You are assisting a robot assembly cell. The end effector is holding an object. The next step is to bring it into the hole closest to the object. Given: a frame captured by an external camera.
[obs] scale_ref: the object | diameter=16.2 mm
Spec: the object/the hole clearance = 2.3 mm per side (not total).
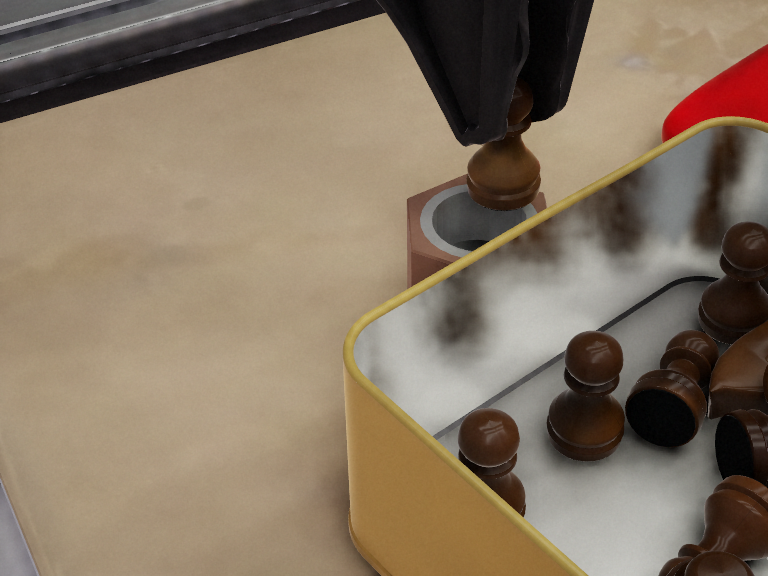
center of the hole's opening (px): [479, 220]
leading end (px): [503, 191]
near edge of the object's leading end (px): [502, 213]
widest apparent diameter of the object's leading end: 72 px
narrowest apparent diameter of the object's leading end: 42 px
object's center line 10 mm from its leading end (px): [503, 153]
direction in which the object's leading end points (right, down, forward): [0.04, 0.77, 0.64]
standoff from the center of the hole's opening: 4 mm
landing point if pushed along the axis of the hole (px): [502, 205]
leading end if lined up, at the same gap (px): [480, 206]
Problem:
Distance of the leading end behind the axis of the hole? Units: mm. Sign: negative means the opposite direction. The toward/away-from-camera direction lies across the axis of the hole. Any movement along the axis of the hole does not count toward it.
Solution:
6
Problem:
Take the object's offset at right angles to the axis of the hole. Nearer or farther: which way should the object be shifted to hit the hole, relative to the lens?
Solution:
Nearer
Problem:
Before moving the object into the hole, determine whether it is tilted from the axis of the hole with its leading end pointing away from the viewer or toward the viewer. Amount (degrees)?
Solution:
3° toward
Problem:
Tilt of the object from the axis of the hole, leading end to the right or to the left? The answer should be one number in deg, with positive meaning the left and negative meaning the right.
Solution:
-2
